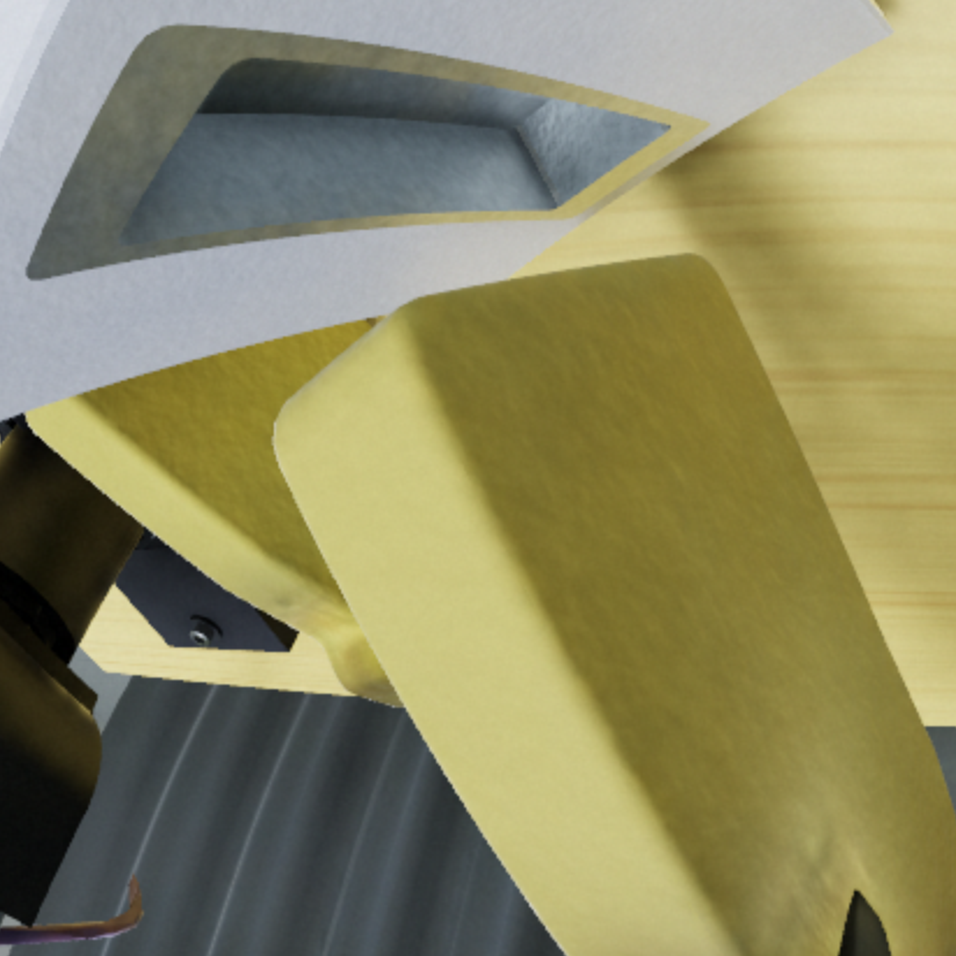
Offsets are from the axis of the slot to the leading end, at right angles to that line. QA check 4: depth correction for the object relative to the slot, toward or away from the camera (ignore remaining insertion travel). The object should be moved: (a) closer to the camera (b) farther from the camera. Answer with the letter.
a

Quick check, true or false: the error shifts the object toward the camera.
False

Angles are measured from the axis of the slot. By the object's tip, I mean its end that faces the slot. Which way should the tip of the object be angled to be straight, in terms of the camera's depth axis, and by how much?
Away from the camera, 3°

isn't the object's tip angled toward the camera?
yes
